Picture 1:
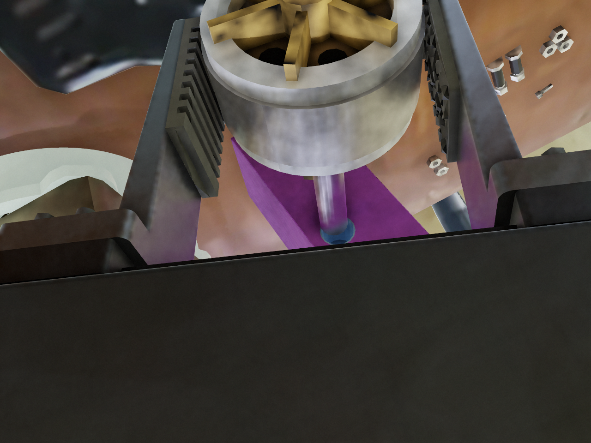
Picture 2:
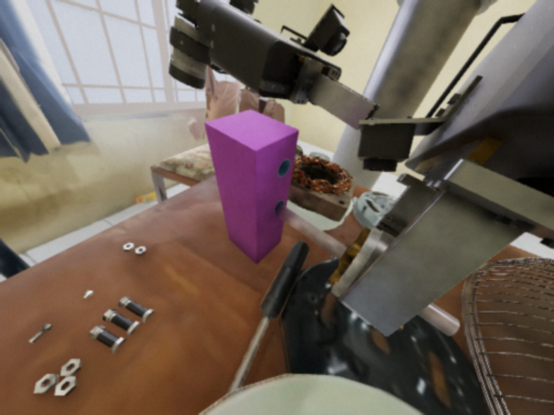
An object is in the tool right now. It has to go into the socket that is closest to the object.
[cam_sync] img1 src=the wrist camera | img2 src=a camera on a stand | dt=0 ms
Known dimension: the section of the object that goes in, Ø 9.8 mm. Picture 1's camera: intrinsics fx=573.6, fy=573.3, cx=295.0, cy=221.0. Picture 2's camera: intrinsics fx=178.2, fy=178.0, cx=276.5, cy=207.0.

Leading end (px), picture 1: x=333, y=223
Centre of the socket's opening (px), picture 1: x=337, y=230
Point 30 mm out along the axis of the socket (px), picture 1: x=332, y=180
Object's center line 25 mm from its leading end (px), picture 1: x=329, y=183
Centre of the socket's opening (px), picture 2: x=279, y=206
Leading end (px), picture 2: x=279, y=209
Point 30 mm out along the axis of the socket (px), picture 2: x=310, y=228
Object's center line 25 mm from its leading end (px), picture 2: x=304, y=227
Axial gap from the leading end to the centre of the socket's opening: 0 mm
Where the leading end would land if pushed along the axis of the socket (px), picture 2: x=278, y=209
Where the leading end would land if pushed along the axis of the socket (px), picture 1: x=334, y=224
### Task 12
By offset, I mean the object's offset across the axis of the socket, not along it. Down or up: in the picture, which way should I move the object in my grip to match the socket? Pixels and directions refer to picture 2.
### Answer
up
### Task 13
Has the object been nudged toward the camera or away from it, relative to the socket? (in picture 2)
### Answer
Away from it
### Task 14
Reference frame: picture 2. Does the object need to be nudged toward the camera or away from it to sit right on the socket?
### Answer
Toward it
